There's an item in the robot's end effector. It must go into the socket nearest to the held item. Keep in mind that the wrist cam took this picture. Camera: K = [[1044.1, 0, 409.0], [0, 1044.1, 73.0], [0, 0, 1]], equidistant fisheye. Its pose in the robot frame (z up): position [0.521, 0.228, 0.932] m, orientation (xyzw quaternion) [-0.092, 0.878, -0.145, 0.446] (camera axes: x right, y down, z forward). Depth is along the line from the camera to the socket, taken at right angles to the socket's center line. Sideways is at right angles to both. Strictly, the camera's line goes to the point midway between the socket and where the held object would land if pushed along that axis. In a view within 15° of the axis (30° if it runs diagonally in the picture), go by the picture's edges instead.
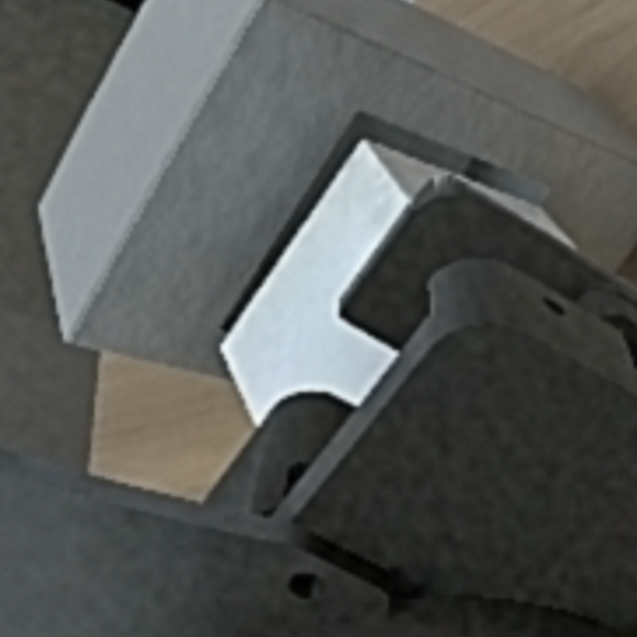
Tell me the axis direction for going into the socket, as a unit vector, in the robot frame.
[0.89, -0.46, 0.00]

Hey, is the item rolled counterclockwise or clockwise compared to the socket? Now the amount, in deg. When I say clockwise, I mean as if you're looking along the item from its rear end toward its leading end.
2 degrees clockwise

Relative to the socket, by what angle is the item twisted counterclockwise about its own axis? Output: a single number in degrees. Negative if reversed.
-2

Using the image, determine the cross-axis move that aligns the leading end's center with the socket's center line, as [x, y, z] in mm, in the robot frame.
[0.0, 0.0, -5.5]

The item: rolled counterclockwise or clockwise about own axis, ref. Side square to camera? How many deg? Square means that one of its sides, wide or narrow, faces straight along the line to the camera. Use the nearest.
30 degrees counterclockwise

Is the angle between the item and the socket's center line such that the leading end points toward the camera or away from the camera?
toward

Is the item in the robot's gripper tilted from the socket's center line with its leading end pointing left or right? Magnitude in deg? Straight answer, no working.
1 degree left

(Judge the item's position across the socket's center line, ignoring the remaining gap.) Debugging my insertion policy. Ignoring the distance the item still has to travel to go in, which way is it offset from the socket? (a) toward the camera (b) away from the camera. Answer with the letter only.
a

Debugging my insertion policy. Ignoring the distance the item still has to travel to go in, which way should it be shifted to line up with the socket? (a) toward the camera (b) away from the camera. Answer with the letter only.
b

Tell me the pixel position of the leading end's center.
(384, 274)

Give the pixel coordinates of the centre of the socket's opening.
(390, 258)

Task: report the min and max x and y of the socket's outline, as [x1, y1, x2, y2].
[219, 109, 552, 375]

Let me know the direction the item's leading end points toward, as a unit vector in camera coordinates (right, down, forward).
[-0.43, -0.49, 0.76]

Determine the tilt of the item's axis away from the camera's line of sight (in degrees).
49

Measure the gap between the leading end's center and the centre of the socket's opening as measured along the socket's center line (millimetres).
8

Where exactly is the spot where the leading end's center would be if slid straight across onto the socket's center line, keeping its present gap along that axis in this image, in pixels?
(404, 280)

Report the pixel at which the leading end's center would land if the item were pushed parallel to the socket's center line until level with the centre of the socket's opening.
(370, 252)
